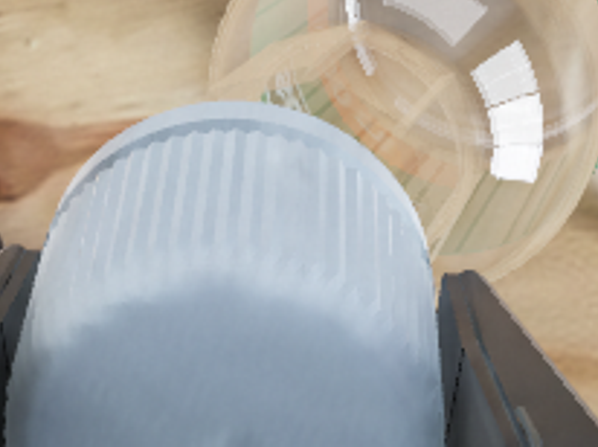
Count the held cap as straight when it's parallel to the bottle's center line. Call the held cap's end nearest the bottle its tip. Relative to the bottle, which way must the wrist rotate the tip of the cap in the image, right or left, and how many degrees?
Right, 15 degrees
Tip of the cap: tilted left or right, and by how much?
Left by 15°
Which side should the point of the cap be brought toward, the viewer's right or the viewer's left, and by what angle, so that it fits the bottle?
The viewer's right, 15°
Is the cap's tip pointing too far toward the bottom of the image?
No
